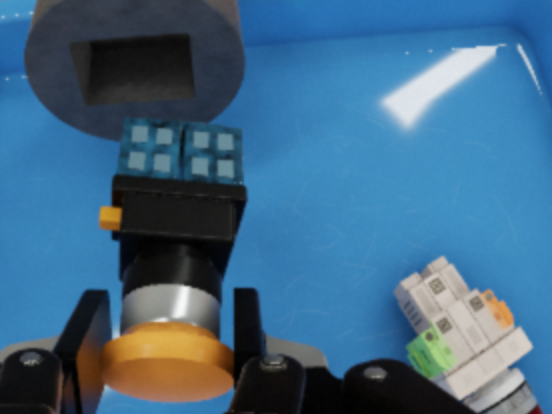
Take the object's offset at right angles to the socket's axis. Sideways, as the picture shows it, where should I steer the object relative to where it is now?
Further left
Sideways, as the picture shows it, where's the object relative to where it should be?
Too far right
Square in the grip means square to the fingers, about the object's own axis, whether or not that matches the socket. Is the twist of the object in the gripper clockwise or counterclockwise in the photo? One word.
clockwise
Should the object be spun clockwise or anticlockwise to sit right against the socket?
anticlockwise
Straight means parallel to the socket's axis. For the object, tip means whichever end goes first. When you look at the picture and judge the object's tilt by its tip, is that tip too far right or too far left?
The tip is too far right.
